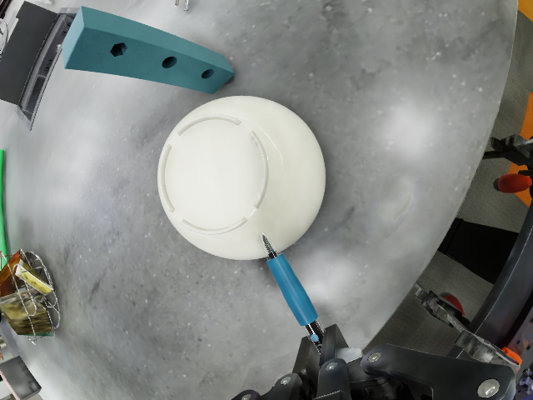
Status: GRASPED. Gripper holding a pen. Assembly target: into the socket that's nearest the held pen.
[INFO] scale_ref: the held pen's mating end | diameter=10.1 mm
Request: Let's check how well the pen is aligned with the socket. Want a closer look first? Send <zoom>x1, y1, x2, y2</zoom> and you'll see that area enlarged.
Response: <zoom>20, 40, 330, 350</zoom>
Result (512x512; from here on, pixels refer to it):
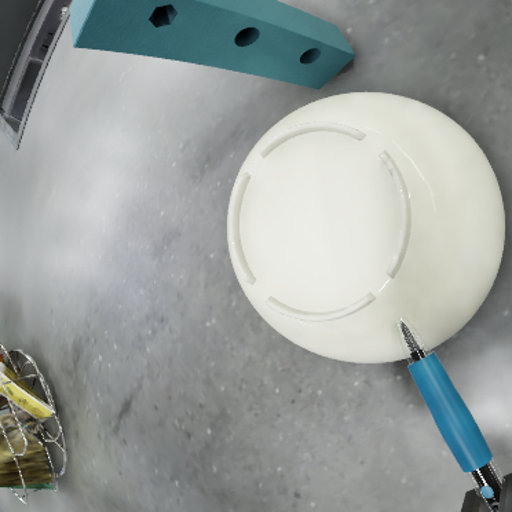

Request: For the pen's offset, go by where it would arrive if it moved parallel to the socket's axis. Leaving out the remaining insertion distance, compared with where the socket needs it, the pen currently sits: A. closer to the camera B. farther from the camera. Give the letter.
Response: B

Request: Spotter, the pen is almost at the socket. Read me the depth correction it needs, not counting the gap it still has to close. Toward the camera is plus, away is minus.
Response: +2.0 mm

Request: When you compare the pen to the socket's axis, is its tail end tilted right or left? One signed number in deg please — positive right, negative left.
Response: -1

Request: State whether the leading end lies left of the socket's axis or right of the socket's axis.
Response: right

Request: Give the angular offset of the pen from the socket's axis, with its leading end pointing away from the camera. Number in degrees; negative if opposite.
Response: 4

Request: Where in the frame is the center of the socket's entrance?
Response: [247, 37]

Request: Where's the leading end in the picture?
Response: [399, 318]

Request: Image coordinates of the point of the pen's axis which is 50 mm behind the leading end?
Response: [471, 452]

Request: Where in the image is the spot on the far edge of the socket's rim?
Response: [250, 44]

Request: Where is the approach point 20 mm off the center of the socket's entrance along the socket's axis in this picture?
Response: [263, 70]

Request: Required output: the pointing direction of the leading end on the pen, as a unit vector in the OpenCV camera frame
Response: [-0.47, -0.87, 0.16]

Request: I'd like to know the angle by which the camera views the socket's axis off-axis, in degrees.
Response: 48°

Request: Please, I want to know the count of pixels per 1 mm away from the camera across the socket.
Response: 1.6

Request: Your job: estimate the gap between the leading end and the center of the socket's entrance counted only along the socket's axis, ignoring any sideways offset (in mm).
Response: 123.7 mm

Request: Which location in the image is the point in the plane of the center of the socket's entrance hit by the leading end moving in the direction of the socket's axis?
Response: [252, 37]

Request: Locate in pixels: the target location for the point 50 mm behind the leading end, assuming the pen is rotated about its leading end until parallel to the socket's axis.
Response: [471, 448]

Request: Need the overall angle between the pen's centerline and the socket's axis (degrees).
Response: 4°
